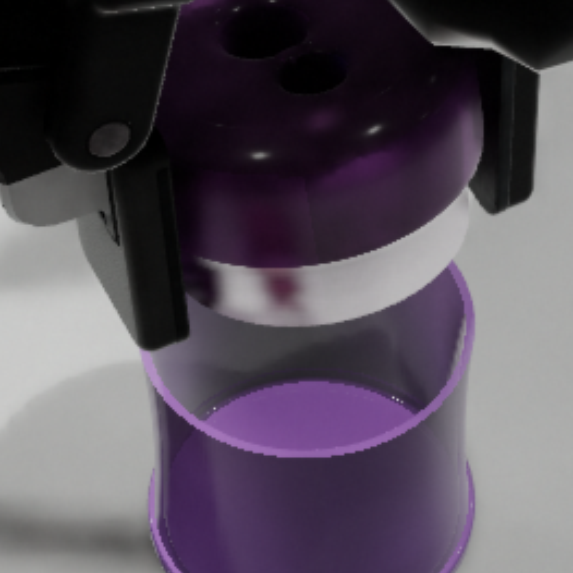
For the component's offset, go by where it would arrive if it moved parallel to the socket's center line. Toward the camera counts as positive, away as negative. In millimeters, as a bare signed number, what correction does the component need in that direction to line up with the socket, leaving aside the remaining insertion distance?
11.2
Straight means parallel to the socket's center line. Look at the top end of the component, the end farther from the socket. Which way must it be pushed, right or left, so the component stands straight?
Right
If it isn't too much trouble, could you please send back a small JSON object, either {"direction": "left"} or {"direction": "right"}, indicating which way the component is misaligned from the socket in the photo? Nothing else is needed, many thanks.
{"direction": "right"}
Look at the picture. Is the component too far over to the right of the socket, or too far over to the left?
right
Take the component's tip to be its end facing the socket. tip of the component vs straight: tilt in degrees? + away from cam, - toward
-11°
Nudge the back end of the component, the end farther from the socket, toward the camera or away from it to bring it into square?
Toward the camera
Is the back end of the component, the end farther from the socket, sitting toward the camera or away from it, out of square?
Away from it
